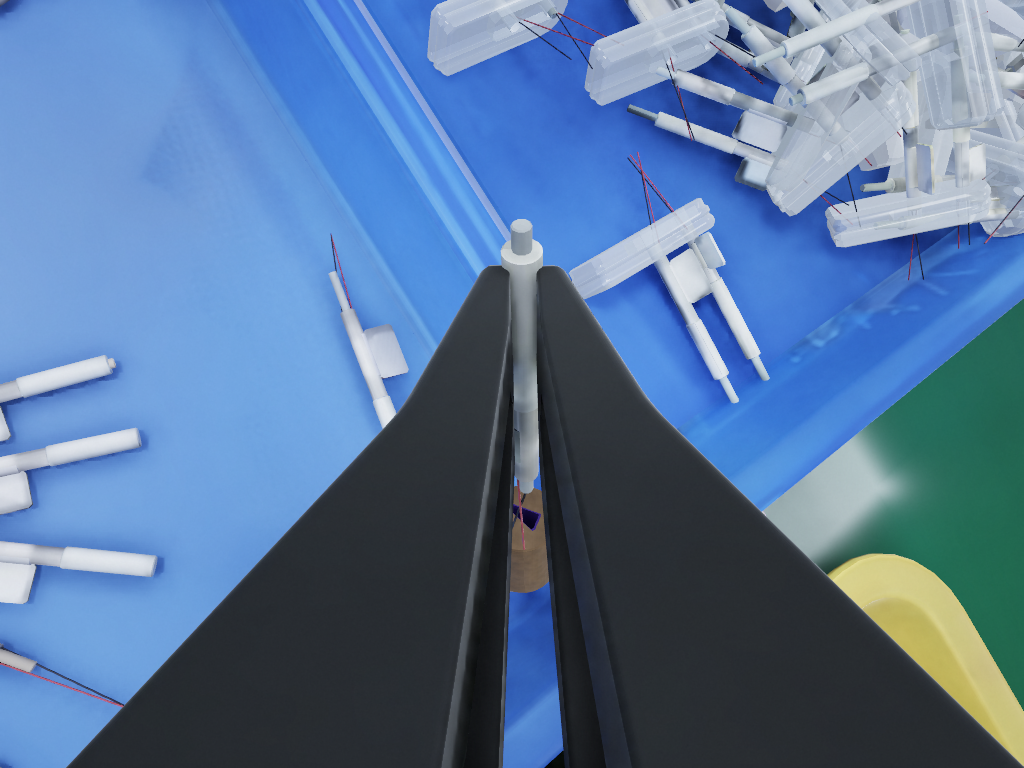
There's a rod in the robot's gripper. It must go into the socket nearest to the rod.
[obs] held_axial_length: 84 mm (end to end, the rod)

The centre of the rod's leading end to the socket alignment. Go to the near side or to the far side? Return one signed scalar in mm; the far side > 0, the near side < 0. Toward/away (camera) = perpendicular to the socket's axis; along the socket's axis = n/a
8.4

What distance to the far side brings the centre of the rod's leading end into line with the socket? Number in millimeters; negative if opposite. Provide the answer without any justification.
8.4
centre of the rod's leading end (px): (515, 545)
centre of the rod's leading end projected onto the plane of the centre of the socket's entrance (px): (515, 552)
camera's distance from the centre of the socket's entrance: 15.6 cm

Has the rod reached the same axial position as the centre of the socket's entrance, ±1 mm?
no
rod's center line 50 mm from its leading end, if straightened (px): (506, 390)

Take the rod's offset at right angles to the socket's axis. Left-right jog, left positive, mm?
-1.5 mm

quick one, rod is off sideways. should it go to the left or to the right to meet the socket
to the right
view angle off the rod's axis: 26.6°
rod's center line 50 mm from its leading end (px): (508, 394)
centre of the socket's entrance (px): (521, 516)

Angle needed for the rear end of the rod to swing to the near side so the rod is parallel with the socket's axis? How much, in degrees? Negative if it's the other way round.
-0.9

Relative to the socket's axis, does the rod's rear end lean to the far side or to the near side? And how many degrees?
near side, 0.9°
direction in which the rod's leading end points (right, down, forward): [0.03, 0.64, 0.77]
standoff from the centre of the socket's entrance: 2.8 mm
